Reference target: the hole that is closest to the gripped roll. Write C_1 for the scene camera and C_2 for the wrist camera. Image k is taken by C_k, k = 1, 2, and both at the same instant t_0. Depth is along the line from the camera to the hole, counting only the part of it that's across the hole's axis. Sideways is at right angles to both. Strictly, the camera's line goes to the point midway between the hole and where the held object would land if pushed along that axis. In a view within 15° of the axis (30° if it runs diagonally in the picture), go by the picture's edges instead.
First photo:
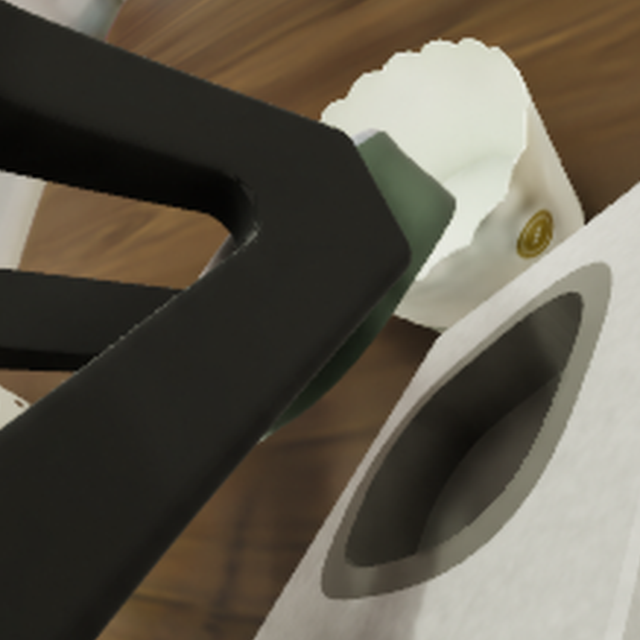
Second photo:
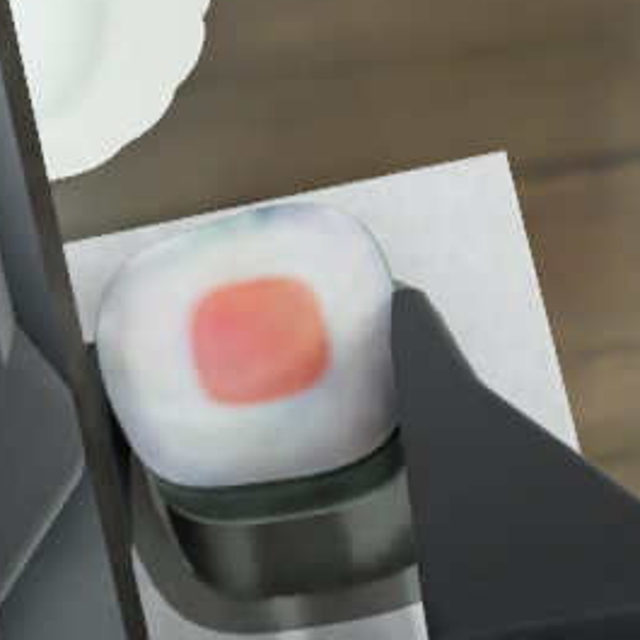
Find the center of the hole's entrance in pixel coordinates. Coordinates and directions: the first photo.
(459, 430)
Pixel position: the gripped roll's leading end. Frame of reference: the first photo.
(349, 327)
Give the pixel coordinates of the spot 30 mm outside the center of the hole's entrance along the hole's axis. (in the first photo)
(255, 246)
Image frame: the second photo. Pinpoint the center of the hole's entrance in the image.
(304, 448)
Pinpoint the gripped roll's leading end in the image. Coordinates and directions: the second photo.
(274, 385)
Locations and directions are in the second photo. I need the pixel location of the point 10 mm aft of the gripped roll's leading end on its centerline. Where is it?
(262, 352)
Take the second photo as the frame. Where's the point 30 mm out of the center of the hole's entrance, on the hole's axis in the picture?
(260, 345)
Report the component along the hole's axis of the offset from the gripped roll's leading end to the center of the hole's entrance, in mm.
16.7 mm
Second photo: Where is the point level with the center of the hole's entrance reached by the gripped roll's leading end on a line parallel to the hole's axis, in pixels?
(298, 439)
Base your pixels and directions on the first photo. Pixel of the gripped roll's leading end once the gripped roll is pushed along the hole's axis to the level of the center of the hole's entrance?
(461, 423)
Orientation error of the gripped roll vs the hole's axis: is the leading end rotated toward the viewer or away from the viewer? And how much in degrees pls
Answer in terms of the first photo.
away, 3°
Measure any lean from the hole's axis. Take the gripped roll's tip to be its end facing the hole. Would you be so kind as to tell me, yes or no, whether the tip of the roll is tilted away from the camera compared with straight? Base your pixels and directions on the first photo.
Yes
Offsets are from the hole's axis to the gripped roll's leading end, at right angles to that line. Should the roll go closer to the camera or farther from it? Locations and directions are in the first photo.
Closer
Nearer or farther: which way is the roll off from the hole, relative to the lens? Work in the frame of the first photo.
Farther
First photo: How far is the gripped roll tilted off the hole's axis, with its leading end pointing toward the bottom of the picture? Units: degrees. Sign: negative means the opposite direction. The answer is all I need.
-1
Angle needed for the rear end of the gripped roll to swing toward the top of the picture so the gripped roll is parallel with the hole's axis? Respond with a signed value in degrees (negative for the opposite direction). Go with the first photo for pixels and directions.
1
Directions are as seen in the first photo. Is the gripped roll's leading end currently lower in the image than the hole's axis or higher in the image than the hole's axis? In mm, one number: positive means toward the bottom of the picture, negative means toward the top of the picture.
-0.7
